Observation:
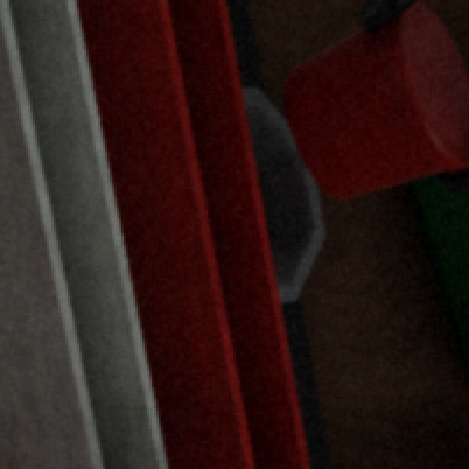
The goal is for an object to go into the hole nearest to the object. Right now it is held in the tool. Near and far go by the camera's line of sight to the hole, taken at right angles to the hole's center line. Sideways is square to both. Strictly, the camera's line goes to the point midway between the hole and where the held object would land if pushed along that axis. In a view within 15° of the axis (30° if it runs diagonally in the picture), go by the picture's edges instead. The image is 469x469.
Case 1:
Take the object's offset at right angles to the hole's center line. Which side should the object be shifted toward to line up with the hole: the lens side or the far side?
the far side
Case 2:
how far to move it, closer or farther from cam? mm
farther, 9.4 mm
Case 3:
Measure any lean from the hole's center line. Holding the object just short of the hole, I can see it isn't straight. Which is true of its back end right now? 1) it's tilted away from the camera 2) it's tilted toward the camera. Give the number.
1
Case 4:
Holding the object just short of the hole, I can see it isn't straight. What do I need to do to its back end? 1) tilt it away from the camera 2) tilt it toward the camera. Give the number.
2
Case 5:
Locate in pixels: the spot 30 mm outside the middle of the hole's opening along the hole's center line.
(332,173)
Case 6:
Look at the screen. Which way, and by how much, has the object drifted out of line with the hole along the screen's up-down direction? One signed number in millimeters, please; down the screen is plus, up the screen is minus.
-9.5 mm
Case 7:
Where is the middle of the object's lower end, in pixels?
(320,134)
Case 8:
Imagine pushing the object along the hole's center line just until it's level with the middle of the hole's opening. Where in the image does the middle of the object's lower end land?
(214,166)
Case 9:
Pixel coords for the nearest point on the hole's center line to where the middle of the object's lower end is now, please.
(355,167)
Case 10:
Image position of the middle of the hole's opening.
(249,197)
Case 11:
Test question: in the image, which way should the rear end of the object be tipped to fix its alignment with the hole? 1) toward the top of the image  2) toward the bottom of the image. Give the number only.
2
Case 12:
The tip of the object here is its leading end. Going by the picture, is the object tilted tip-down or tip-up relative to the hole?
tip-down
